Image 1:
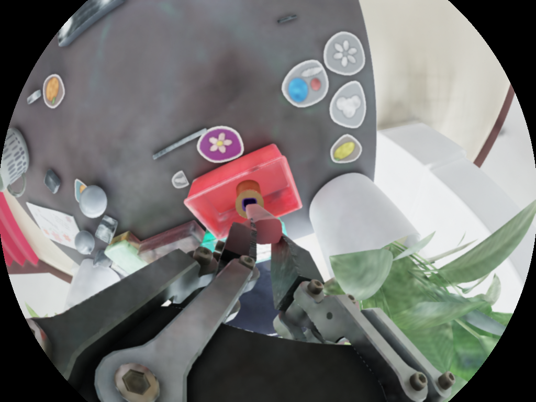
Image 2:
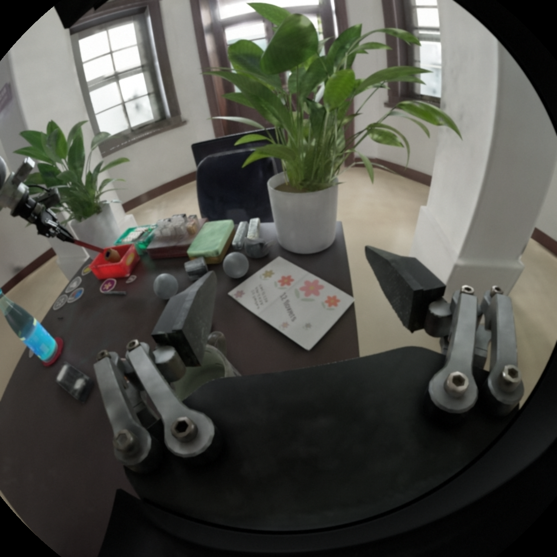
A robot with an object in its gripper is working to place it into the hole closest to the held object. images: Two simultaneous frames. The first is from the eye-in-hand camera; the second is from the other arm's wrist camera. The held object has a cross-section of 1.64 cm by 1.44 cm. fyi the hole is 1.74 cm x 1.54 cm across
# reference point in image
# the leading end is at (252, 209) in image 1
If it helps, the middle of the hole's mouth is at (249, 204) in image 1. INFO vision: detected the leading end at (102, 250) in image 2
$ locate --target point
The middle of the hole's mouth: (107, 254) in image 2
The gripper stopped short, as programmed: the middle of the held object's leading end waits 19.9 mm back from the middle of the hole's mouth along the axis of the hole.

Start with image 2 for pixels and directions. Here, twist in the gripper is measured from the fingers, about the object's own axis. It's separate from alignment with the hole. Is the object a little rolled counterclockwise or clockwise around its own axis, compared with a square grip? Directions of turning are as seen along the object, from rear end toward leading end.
counterclockwise
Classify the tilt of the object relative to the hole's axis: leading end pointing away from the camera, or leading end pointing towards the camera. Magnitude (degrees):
towards, 4°
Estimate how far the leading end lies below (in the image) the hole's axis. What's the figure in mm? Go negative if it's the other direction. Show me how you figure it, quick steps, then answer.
Leading end at (102, 250), hole at (107, 254)
Gap along the axis ≈ 19.9 mm
Pushed straight in, it lands at (107, 252)
Its miss has a component of 1.4 px up in the image
Scale that way ≈ 0.34 px/mm
Offset = 1.4 / 0.34 = 4.1 mm
So: -4.1
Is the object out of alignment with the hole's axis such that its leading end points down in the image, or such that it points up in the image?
up
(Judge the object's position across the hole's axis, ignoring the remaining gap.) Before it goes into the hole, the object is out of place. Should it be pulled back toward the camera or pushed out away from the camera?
Pulled back
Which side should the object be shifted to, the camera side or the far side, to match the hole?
The camera side, 3.8 mm.
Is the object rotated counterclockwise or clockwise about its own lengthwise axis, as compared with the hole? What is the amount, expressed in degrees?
counterclockwise, 1°
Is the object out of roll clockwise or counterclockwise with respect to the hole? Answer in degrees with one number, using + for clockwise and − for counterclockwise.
-1
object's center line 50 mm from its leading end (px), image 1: (256, 215)
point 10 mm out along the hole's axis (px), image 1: (249, 205)
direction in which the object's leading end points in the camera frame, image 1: [-0.15, -0.05, 0.99]
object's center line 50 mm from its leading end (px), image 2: (88, 246)
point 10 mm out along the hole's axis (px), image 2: (105, 253)
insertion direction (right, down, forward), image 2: [0.26, 0.22, 0.94]
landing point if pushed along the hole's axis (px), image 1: (252, 207)
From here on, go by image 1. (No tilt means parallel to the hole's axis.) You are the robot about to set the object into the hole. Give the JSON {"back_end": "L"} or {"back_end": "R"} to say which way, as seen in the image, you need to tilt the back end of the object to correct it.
{"back_end": "L"}
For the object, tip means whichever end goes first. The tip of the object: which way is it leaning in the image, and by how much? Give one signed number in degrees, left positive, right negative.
4°
